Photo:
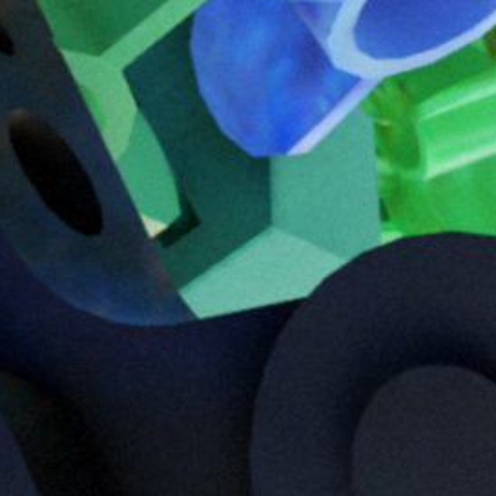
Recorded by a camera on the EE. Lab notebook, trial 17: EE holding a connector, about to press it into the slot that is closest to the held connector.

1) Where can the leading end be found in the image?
(152, 164)

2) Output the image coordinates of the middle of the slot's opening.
(137, 145)

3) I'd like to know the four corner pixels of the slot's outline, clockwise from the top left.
(80, 76), (112, 51), (201, 223), (164, 249)

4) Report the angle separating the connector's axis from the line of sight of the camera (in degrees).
36

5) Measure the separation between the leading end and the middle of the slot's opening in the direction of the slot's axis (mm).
17.8

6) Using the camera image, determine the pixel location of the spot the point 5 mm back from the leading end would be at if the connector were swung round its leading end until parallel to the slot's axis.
(124, 151)

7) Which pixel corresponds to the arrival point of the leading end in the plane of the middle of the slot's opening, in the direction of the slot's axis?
(239, 205)

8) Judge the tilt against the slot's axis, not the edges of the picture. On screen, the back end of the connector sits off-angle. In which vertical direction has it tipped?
Up

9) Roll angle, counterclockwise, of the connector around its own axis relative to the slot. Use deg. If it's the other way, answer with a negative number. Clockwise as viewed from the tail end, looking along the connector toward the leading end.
-1

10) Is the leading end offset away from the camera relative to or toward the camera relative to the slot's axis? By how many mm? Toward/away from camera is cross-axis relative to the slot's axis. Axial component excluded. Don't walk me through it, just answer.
13.3 mm toward

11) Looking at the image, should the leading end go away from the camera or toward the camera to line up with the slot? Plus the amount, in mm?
13.3 mm away

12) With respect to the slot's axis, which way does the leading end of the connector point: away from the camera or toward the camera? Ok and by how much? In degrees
5° toward

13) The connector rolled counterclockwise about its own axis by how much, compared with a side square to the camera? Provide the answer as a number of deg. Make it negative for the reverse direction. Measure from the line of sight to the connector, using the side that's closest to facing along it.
-31

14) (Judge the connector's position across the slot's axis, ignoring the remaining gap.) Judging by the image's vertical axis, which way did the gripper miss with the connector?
Down

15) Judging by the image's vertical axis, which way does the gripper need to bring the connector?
Up
